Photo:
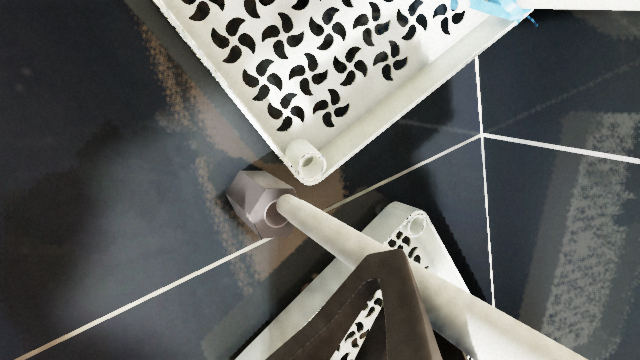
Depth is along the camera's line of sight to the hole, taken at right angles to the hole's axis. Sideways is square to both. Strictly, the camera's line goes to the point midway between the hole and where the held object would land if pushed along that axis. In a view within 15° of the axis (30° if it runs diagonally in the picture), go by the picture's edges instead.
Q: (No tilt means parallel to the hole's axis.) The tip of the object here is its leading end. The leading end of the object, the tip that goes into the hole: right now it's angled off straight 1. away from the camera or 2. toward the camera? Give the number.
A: 1
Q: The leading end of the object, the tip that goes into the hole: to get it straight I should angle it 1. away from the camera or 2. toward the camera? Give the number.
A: 2
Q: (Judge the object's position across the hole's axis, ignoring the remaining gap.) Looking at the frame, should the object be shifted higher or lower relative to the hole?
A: Lower
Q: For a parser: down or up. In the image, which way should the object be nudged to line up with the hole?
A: down
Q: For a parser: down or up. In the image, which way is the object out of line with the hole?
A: up
